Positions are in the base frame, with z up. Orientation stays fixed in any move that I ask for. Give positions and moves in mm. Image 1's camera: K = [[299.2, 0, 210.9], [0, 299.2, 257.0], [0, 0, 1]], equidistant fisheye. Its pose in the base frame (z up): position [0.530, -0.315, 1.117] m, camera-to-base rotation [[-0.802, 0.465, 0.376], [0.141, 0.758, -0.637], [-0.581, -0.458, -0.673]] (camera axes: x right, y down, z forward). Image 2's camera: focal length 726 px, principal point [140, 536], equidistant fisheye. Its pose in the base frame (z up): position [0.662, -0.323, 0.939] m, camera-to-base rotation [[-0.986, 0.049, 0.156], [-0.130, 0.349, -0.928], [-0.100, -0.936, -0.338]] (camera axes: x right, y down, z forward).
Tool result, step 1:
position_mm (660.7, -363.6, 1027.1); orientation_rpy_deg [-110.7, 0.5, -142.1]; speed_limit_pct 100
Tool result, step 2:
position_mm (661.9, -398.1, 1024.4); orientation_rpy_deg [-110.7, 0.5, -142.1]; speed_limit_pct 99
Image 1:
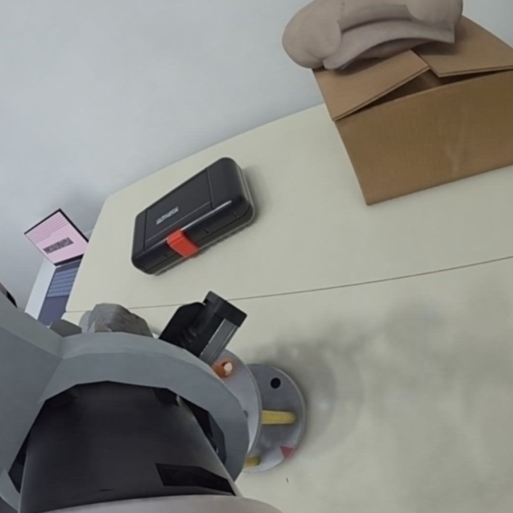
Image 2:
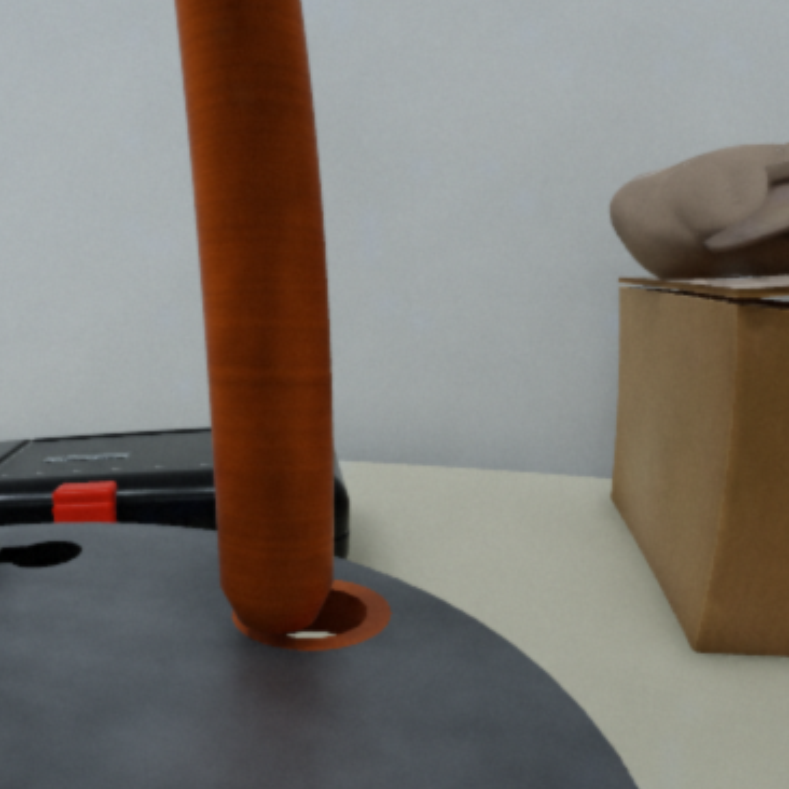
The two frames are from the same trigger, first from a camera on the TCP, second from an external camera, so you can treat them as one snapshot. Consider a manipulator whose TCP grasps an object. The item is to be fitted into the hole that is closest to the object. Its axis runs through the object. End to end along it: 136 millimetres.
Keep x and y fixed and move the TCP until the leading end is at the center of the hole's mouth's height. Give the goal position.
(661.9, -398.1, 1023.0)
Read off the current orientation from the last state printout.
[-110.7, 0.5, -142.1]
